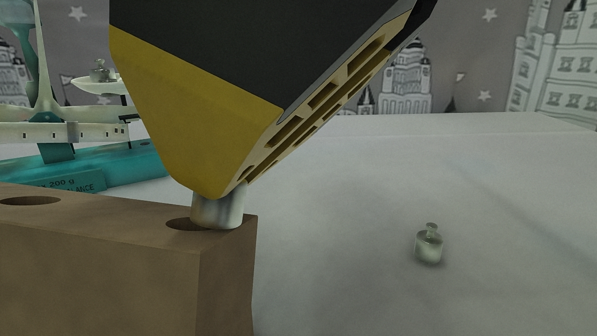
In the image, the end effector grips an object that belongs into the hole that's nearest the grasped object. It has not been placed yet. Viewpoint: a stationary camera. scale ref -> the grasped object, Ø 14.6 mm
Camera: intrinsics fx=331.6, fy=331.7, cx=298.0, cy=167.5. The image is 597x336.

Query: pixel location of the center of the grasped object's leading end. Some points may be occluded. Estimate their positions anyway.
(215, 221)
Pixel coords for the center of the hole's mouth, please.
(194, 223)
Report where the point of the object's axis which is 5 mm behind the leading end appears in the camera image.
(218, 204)
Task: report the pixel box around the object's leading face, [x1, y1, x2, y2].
[189, 214, 241, 230]
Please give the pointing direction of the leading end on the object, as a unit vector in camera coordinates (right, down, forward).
[-0.16, 0.98, 0.10]
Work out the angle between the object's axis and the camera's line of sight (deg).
73.3
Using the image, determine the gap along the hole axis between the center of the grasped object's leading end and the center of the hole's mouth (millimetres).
1
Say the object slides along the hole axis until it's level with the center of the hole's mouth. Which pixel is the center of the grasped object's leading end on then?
(215, 224)
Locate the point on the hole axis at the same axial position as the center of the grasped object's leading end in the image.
(194, 221)
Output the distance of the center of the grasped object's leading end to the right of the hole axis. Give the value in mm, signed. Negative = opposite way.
6
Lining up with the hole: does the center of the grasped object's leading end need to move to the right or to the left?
Left
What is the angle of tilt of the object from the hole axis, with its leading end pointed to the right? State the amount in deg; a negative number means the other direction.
-3.9
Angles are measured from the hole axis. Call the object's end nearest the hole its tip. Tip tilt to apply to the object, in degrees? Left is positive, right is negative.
-3.9°
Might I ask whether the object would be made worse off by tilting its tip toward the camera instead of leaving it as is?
No
